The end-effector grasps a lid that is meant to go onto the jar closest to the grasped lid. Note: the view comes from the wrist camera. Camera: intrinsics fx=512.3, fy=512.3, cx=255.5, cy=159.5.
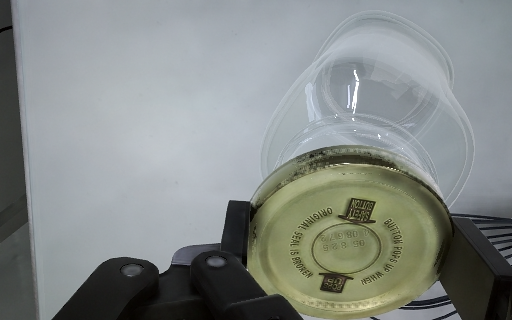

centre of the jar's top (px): [348, 208]
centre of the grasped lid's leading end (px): [343, 228]
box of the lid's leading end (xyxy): [244, 143, 445, 297]
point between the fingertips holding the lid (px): [342, 227]
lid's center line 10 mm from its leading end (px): [346, 249]
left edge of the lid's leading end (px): [244, 220]
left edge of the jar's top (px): [267, 189]
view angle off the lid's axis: 41°
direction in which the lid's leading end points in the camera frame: [0.04, -0.55, 0.84]
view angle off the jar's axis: 30°
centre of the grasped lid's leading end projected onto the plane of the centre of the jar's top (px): [348, 208]
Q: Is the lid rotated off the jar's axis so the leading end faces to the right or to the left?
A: left
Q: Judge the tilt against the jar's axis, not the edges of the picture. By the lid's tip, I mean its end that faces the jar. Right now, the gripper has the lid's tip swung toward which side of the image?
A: Left
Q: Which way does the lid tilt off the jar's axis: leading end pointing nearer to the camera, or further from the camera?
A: nearer
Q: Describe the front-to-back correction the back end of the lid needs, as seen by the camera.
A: Leaning toward the camera
